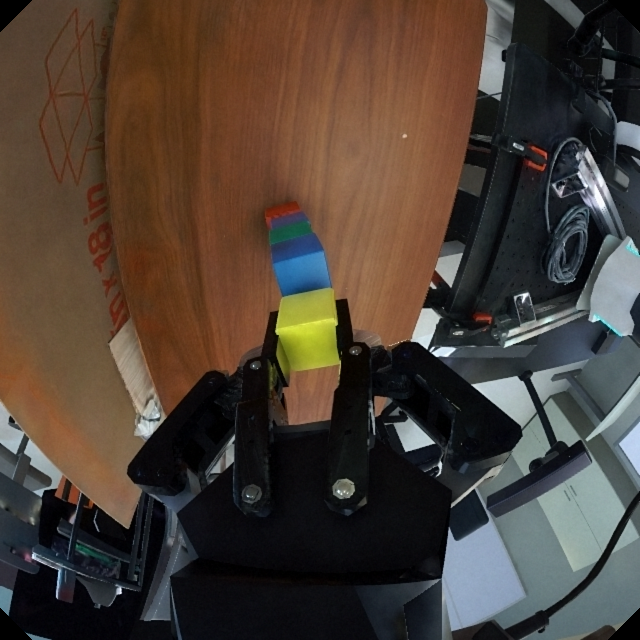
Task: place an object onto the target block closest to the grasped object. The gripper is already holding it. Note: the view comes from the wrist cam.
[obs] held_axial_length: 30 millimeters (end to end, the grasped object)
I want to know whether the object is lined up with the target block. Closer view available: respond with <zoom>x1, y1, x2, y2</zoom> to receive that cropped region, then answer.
<zoom>190, 230, 350, 390</zoom>
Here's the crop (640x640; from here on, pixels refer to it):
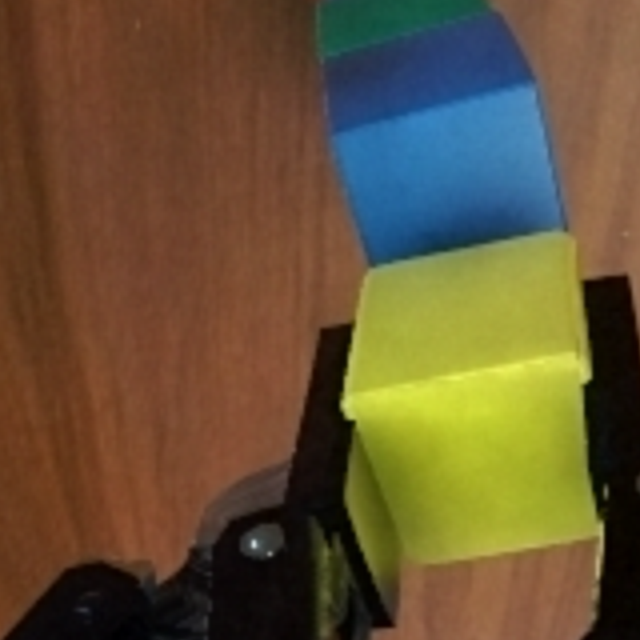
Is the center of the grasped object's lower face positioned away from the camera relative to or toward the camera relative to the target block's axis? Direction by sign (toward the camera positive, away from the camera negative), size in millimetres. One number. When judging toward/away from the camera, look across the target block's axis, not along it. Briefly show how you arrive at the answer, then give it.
Leading end at (491, 331), target block at (480, 290)
Gap along the axis ≈ 9.6 mm
Pushed straight on, it lands at (480, 294)
Its miss has a component of 3.5 px away from the camera
Scale that way ≈ 5.71 px/mm
Offset = 3.5 / 5.71 = 0.6 mm
Answer: -0.6
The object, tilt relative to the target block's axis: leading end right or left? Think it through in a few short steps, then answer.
Leading end at (491, 331)
20 mm back along its center line: (490, 420)
If it were straight, that would be at (518, 420)
The difference has a component of 27.3 px left
At about 7.97 px/mm, that's 27.3 / 7.97 = 3.4 mm
Its tail end leans asin(3.4 / 20) = 10° that way, so its leading end points right
Answer: right
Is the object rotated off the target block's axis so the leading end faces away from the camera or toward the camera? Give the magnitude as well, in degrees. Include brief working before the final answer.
Leading end at (491, 331)
20 mm back along its center line: (490, 420)
If it were straight, that would be at (518, 420)
The difference has a component of 6.0 px toward the camera
At about 6.09 px/mm, that's 6.0 / 6.09 = 1.0 mm
Its tail end leans asin(1.0 / 20) = 3° that way, so its leading end points away from the camera
Answer: away, 3 deg
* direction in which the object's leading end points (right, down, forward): [-0.01, -0.58, 0.81]
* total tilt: 10 deg
